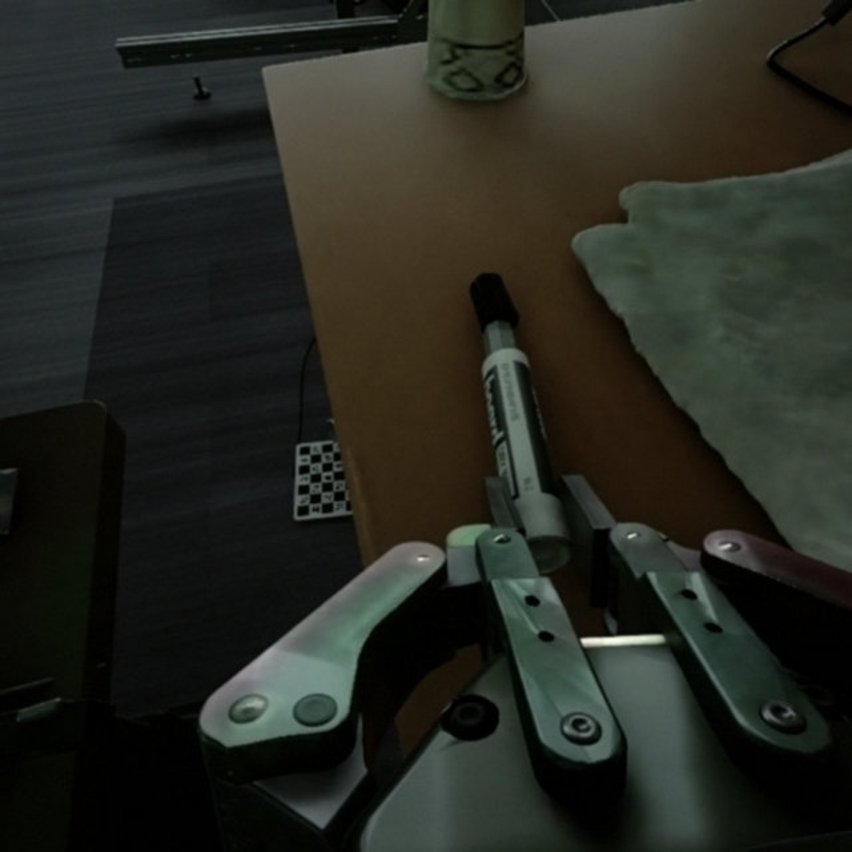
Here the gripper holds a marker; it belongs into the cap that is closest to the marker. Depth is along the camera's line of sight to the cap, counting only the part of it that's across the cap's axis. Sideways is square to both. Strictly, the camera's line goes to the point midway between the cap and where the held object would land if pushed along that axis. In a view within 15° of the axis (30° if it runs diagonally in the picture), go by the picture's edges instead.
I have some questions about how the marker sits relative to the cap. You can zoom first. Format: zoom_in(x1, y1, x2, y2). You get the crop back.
zoom_in(450, 290, 610, 450)
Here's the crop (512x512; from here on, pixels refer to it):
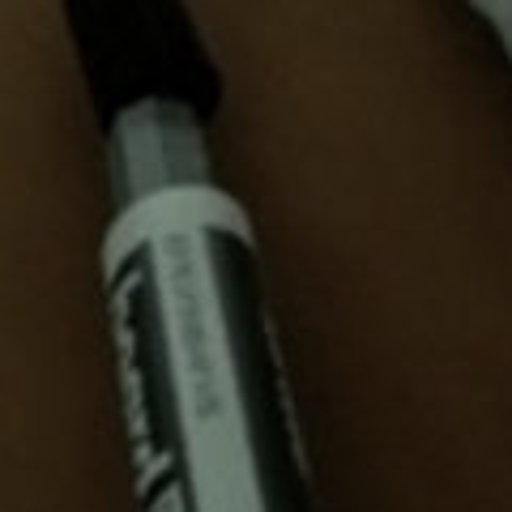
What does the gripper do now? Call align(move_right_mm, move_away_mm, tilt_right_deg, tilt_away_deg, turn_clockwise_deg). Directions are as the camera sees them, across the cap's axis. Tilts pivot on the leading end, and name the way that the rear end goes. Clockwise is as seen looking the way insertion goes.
align(2.2, -1.2, 5, 16, 0)
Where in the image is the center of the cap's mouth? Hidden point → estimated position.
[161, 107]
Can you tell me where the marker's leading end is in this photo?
[155, 138]
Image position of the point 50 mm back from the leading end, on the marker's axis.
[201, 372]
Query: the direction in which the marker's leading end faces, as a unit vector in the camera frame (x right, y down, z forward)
[-0.01, -0.66, 0.75]
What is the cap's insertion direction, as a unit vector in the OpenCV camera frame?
[-0.20, -0.80, 0.56]
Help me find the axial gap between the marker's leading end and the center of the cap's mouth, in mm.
3.7 mm
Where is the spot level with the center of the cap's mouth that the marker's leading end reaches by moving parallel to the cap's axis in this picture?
[148, 119]
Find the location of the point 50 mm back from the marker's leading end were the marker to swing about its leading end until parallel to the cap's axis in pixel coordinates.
[267, 432]
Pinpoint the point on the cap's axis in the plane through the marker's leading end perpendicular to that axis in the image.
[168, 126]
